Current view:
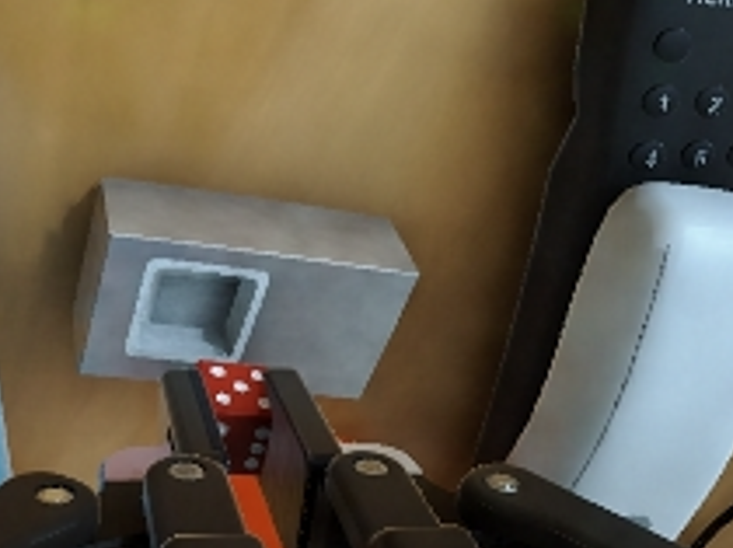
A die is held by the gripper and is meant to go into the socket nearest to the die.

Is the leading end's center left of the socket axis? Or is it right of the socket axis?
Right
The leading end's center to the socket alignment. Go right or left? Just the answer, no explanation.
Left
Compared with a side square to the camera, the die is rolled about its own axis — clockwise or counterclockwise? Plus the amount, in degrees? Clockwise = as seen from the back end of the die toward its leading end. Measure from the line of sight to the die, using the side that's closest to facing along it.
Clockwise, 21.7°
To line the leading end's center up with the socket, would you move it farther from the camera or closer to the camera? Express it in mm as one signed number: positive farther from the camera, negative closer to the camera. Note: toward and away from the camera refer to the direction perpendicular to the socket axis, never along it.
-5.5
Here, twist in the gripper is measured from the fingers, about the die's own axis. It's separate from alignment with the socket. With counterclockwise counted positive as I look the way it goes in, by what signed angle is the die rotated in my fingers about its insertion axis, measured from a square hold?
-6.8°
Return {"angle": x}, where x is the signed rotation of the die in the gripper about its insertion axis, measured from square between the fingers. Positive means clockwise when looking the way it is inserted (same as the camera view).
{"angle": 6.8}
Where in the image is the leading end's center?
[226, 391]
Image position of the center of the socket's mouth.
[195, 314]
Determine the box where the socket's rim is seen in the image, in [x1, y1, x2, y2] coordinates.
[133, 266, 260, 358]
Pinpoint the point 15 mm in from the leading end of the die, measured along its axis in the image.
[236, 445]
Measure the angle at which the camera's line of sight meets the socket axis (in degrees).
40.2°
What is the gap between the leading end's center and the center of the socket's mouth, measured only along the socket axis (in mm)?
17.8 mm
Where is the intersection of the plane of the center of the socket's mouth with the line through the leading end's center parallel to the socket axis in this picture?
[211, 331]
